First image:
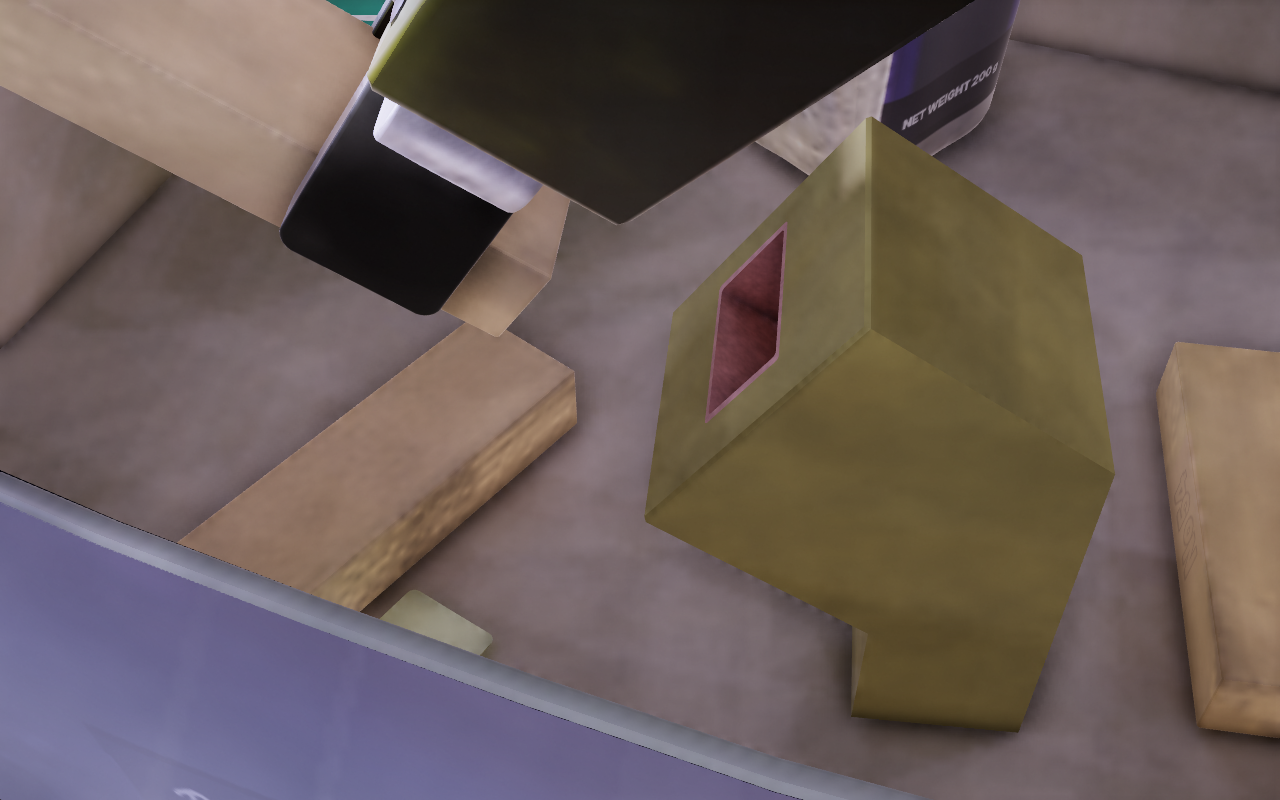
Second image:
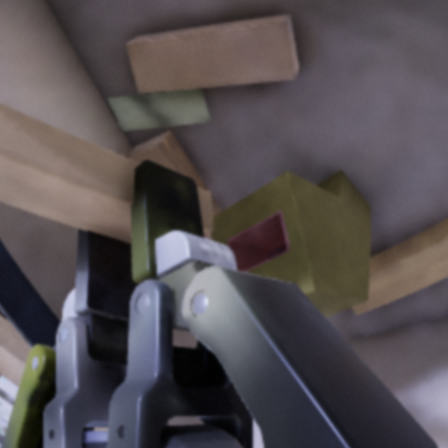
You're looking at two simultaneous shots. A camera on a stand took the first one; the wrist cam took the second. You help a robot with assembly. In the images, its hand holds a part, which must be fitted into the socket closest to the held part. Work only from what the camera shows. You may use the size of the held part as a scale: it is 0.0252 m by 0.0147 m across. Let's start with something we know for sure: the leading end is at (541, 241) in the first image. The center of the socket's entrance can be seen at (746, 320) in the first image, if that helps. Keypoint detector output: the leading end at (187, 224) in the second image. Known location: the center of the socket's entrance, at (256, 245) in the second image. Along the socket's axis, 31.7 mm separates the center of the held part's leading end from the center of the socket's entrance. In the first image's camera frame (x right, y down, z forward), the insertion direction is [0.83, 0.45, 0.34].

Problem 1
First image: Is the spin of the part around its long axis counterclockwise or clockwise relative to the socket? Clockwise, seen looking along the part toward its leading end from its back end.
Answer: Clockwise
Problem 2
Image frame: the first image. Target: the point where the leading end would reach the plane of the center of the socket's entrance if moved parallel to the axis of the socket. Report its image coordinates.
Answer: (734, 350)
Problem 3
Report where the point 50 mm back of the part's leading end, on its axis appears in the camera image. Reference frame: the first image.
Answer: (185, 49)
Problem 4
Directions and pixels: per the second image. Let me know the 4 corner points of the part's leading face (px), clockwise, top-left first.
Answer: (163, 217), (211, 191), (214, 231), (163, 254)
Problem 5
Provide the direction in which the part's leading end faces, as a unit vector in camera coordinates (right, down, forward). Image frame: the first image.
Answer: [0.84, 0.43, 0.34]
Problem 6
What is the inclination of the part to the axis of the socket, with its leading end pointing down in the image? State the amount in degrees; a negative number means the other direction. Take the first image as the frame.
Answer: -1.1
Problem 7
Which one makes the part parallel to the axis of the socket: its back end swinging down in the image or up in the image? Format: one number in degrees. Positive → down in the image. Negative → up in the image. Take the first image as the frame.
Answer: -1.1
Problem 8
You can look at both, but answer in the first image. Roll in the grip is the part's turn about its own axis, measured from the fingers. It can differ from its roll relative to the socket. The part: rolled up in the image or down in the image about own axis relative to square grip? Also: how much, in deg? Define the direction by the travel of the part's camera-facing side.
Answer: Down, 5.6 degrees
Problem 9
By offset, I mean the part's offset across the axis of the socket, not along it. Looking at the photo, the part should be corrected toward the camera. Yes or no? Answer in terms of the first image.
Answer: No
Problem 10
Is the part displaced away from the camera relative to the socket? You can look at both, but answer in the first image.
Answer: No
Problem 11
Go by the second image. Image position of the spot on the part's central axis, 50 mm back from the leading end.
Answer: (56, 177)
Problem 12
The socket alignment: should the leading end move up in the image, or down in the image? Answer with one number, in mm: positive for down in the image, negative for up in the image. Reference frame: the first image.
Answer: -4.6
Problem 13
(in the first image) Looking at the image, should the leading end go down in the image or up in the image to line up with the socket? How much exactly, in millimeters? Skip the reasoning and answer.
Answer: Up, 4.6 mm
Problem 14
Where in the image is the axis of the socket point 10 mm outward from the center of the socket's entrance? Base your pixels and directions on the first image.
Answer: (689, 286)
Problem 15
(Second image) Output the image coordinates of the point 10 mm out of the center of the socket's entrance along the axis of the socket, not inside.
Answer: (239, 239)
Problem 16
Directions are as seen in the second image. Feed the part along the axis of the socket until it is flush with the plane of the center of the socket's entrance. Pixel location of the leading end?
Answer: (247, 243)
